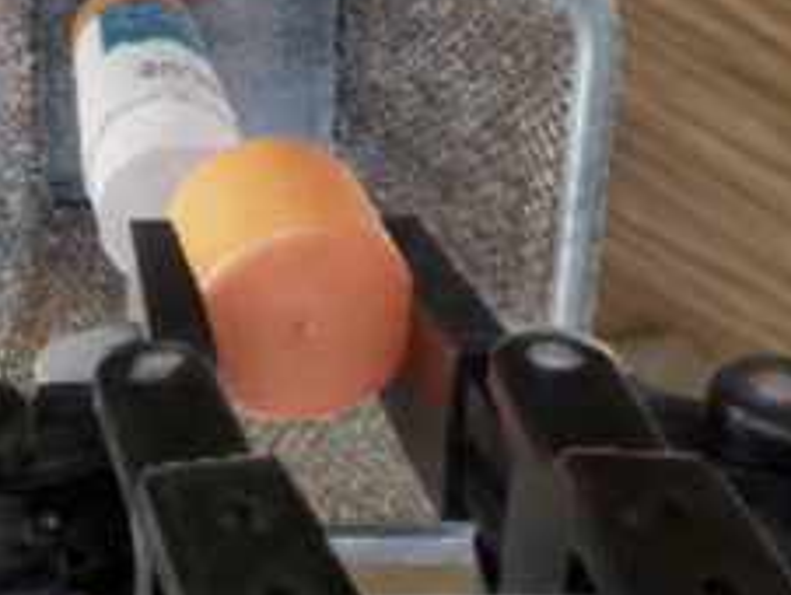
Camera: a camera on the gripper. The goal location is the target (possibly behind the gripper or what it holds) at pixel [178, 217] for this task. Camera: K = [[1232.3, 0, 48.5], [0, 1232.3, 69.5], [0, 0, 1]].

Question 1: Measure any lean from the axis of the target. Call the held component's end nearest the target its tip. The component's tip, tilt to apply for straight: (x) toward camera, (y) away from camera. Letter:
y
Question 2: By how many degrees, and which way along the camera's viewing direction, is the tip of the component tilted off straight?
4° toward the camera
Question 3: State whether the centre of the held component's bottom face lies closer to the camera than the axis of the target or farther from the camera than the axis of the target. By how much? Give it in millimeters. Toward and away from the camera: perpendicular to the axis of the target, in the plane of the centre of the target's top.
closer, 1.0 mm
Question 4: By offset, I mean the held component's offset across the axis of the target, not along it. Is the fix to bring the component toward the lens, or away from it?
Away from the lens, 1.0 mm.
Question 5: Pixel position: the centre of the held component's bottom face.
(266, 229)
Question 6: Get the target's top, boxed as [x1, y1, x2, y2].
[98, 141, 258, 289]
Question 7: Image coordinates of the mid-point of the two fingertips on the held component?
(269, 286)
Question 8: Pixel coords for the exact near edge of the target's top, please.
(152, 145)
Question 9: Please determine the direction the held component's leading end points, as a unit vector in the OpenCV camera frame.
[-0.03, -0.35, 0.94]
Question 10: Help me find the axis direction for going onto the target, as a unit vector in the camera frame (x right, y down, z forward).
[0.00, -0.29, 0.96]
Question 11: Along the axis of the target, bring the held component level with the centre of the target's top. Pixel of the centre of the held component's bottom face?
(248, 187)
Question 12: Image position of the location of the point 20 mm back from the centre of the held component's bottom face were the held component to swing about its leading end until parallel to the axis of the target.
(294, 298)
